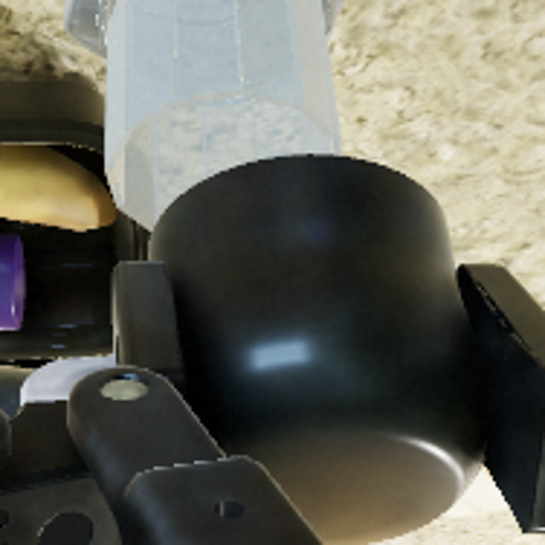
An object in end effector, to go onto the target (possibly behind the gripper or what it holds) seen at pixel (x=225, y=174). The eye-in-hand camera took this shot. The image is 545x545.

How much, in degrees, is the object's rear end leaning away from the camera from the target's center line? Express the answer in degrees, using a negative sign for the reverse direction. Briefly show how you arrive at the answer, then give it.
Leading end at [295, 252]
30 mm back along its center line: [312, 423]
If it were straight, that would be at [314, 424]
The difference has a component of 0.9 px towards the camera
At about 3.34 px/mm, that's 0.9 / 3.34 = 0.3 mm
Its rear end leans asin(0.3 / 30) = 1° that way, so its leading end points away from the camera
Answer: -1
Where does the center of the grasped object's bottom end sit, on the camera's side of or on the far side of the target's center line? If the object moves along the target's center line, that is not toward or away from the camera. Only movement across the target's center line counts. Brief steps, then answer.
Leading end at [295, 252], target at [225, 174]
Gap along the axis ≈ 18.9 mm
Pushed straight on, it lands at [285, 160]
Its miss has a component of 8.3 px towards the camera
Scale that way ≈ 3.85 px/mm
Offset = 8.3 / 3.85 = 2.2 mm
Answer: camera's side
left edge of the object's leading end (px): [149, 262]
